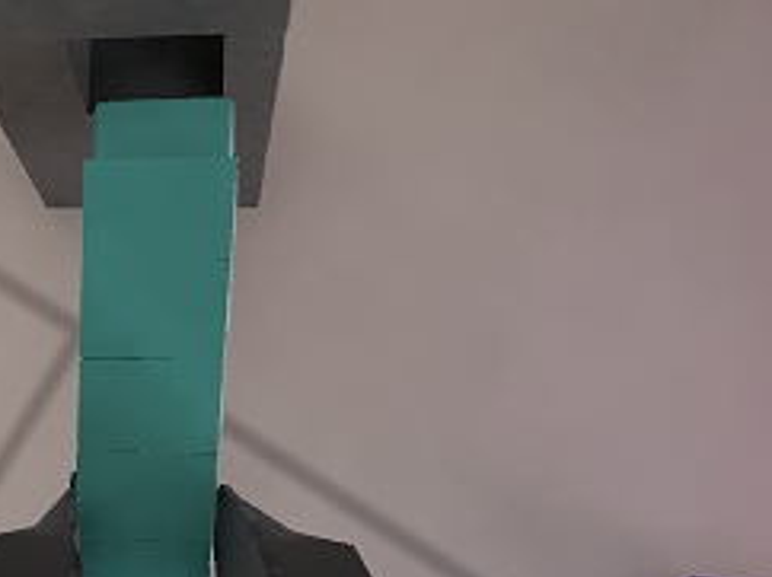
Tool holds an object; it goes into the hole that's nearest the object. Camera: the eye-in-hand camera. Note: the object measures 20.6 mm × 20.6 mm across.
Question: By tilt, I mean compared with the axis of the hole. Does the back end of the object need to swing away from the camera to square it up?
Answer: No

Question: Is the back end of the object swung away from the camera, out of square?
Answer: Yes

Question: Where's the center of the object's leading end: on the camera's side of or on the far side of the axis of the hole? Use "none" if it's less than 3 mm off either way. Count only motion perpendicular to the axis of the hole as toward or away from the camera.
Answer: Camera's side

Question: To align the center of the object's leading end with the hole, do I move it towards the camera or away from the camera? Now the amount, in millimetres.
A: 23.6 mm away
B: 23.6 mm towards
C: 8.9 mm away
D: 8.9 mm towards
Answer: C

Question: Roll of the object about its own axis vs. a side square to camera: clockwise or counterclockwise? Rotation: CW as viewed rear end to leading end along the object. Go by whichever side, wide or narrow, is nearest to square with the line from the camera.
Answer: Counterclockwise

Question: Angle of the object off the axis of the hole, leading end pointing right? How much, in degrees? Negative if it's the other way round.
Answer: -1

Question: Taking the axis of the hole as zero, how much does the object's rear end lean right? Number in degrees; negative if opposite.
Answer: 1

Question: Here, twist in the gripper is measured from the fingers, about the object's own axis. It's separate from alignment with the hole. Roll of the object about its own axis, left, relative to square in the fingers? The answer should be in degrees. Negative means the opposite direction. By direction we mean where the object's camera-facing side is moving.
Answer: 10

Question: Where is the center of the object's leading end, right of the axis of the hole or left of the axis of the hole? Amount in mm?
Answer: 3.3 mm right

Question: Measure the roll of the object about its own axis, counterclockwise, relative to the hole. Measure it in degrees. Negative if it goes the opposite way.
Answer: 1
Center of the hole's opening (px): [149, 78]
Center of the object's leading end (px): [168, 123]
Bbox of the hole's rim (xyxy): [63, 33, 225, 114]
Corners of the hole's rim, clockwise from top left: [63, 39], [225, 33], [222, 111], [87, 114]
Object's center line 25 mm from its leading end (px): [159, 306]
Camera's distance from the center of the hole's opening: 14.8 cm
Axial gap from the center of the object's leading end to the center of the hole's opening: 10.1 mm
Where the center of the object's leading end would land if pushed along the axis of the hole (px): [173, 46]
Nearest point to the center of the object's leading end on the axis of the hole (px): [145, 148]
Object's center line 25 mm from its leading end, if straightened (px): [157, 303]
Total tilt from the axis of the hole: 5°
